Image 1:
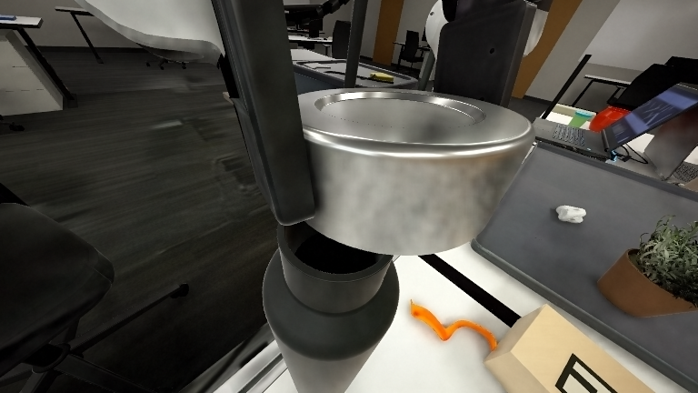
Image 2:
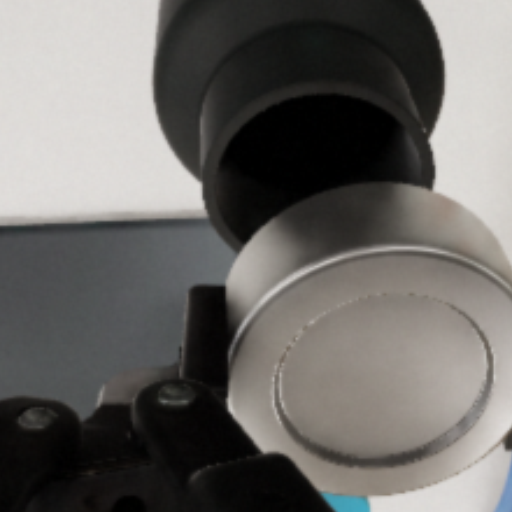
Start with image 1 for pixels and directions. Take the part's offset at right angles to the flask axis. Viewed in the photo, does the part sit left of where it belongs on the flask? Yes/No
No

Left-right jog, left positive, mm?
13 mm

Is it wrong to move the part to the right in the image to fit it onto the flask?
Yes

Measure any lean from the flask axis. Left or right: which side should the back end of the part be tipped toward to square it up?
Right

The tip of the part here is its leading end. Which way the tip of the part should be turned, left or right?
It should be turned to the left.

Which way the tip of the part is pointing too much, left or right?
It points too much to the right.

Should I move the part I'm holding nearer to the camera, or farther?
I should move it farther.

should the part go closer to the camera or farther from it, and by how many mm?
farther from the camera, 3 mm

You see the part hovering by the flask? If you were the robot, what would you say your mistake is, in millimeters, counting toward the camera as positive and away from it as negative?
+3 mm

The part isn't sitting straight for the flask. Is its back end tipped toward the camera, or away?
Away

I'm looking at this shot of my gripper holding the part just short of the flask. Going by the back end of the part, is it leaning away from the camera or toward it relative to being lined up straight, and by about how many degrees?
Away from the camera, 4.3°

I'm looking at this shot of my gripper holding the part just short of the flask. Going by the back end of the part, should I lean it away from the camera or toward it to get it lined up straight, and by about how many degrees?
Toward the camera, 4.3°
